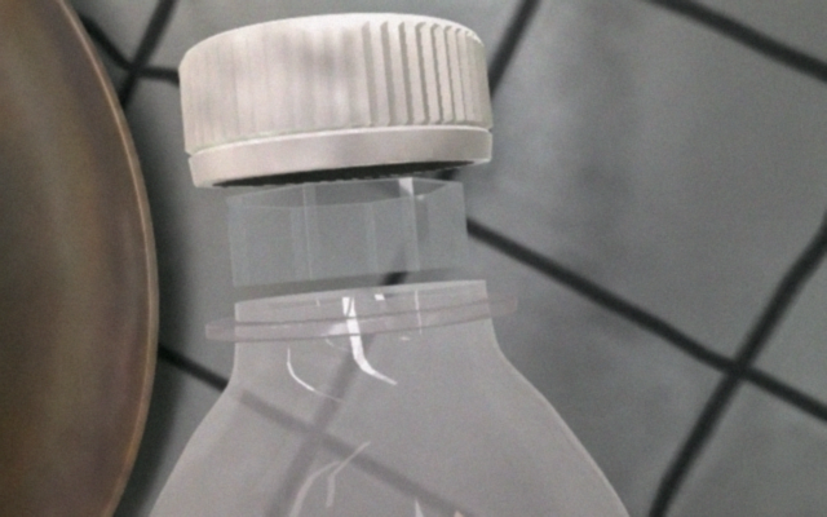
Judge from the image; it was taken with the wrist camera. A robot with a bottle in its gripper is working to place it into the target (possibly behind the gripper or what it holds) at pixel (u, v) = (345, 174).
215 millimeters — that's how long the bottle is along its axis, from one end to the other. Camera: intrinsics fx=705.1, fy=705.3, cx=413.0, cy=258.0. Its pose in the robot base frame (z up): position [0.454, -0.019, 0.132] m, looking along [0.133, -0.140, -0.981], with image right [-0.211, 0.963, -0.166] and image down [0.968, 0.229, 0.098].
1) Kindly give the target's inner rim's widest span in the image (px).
263
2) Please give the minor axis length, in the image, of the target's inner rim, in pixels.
12
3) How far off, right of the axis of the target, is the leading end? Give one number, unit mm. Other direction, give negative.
-0.5
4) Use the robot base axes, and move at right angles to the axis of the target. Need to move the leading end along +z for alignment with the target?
Yes
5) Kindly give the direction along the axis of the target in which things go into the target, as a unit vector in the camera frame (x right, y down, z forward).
[-0.09, -0.99, -0.08]
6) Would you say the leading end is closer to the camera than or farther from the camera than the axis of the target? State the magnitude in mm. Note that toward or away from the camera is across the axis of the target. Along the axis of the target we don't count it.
Hard to tell from this view: probably between 9.0 mm closer and 4.0 mm farther. I'd look again from closer, or from another side.
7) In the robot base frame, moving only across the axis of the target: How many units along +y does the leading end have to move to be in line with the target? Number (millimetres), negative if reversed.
+0.8
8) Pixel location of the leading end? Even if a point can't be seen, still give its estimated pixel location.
(342, 195)
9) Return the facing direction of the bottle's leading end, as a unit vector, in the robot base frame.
[-0.95, -0.31, -0.09]
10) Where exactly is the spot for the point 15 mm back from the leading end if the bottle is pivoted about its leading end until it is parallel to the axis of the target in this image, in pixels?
(357, 339)
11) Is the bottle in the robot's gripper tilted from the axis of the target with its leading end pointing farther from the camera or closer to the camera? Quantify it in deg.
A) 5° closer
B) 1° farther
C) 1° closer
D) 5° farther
D
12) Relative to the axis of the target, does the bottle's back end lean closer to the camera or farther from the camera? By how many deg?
5° closer
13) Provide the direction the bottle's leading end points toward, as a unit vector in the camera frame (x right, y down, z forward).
[-0.09, -1.00, 0.01]
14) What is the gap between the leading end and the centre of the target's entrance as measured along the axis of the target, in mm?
2.0
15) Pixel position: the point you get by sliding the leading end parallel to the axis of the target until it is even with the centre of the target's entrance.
(340, 175)
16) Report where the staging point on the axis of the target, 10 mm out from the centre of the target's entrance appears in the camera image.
(355, 274)
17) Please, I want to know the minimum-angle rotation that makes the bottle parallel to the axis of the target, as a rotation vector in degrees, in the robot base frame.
[-2, 5, -1]
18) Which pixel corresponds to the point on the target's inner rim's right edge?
(473, 163)
